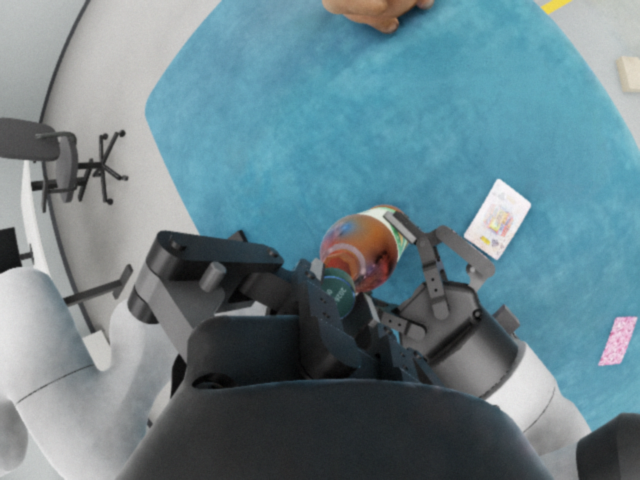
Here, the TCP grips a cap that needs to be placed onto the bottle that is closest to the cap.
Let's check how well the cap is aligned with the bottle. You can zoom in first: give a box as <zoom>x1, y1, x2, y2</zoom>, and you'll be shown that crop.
<zoom>300, 220, 410, 330</zoom>
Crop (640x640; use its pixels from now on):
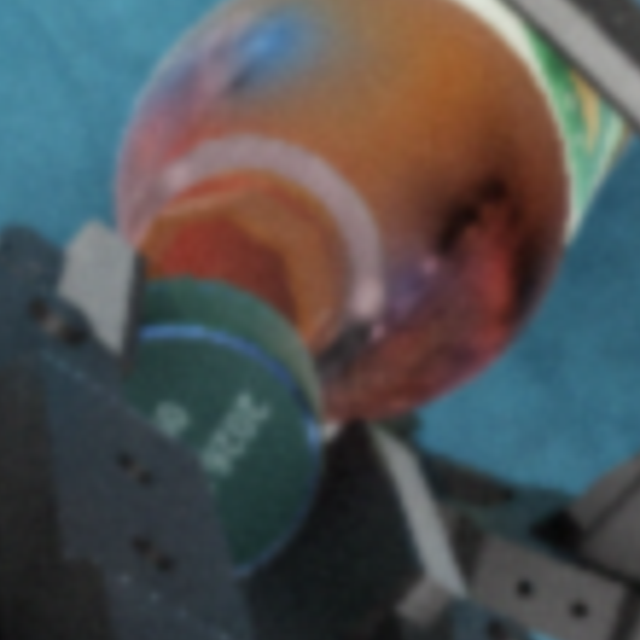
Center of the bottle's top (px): [213, 302]
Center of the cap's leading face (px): [184, 405]
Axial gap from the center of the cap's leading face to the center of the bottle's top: 15 mm
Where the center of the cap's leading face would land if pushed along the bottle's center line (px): [229, 360]
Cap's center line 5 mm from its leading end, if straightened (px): [167, 421]

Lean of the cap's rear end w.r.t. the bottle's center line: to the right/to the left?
Right

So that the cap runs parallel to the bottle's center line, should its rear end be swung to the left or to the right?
Left

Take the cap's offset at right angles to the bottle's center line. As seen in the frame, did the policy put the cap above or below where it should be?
Below
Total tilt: 18°
